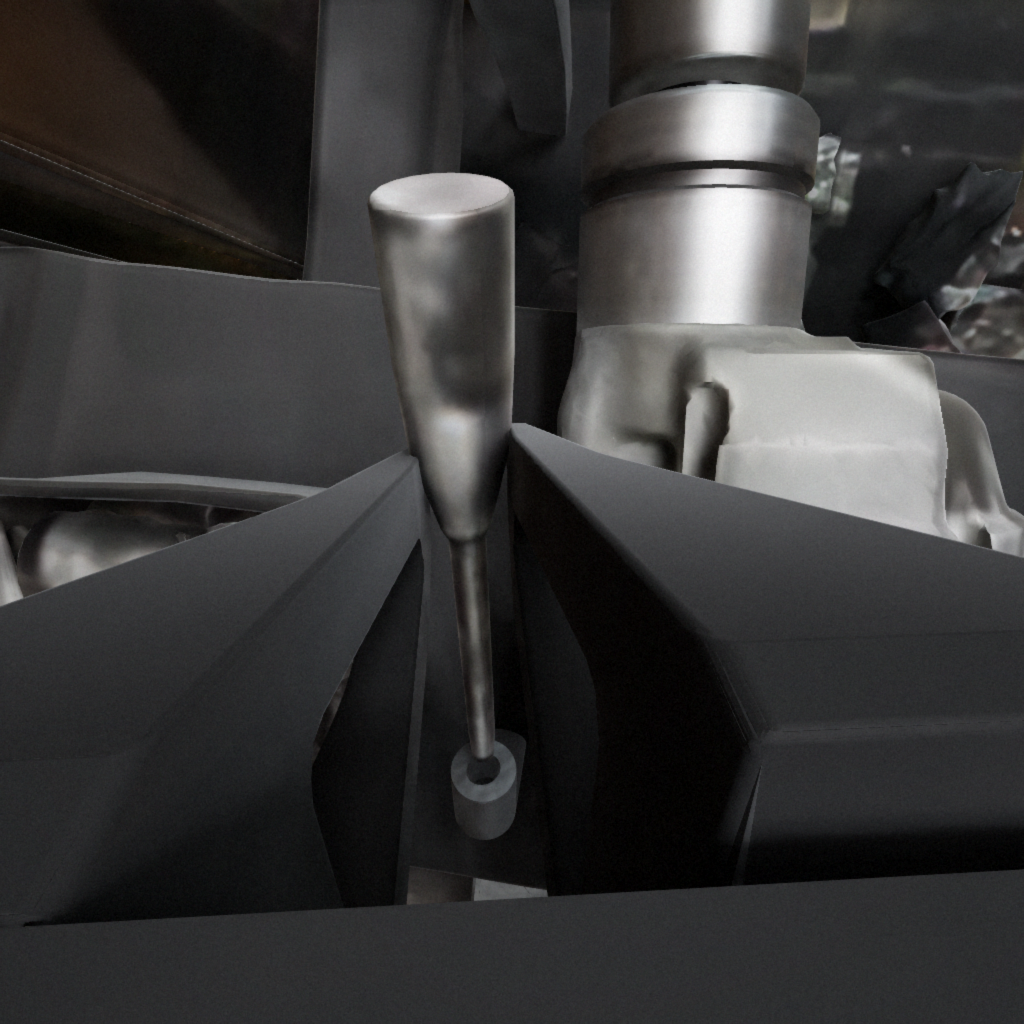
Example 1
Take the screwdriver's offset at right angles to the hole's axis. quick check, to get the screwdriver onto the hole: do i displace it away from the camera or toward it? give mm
toward the camera, 3.0 mm
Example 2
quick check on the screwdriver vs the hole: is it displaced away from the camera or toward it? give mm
away from the camera, 3.0 mm
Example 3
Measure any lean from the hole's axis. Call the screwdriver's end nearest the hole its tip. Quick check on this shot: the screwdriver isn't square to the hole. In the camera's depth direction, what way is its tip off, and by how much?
Away from the camera, 3°
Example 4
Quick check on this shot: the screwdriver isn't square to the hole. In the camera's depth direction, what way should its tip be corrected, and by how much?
Toward the camera, 3°
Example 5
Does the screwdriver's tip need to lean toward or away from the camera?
It needs to lean toward the camera.
